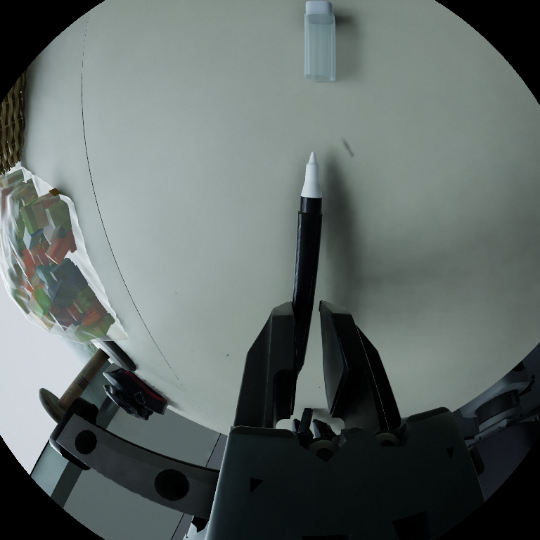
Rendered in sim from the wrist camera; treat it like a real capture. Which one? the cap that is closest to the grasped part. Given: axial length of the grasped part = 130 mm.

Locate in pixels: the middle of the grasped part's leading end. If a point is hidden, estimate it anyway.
(313, 151)

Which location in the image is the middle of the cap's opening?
(320, 77)

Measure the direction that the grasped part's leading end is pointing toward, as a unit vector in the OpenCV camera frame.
[0.01, -0.90, -0.44]

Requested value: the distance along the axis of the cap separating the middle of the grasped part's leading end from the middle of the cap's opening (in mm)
28.7

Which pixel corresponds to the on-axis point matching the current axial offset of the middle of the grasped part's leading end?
(317, 151)

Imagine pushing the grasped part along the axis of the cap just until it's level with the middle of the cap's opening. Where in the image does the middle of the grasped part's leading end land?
(315, 77)

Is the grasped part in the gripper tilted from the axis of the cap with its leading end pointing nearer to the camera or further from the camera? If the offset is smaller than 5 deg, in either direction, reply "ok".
further

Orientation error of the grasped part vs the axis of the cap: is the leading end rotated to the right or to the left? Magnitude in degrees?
2 deg left

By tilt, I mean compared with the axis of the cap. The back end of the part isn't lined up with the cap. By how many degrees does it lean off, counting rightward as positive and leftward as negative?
+2°

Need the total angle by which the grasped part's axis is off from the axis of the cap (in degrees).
11
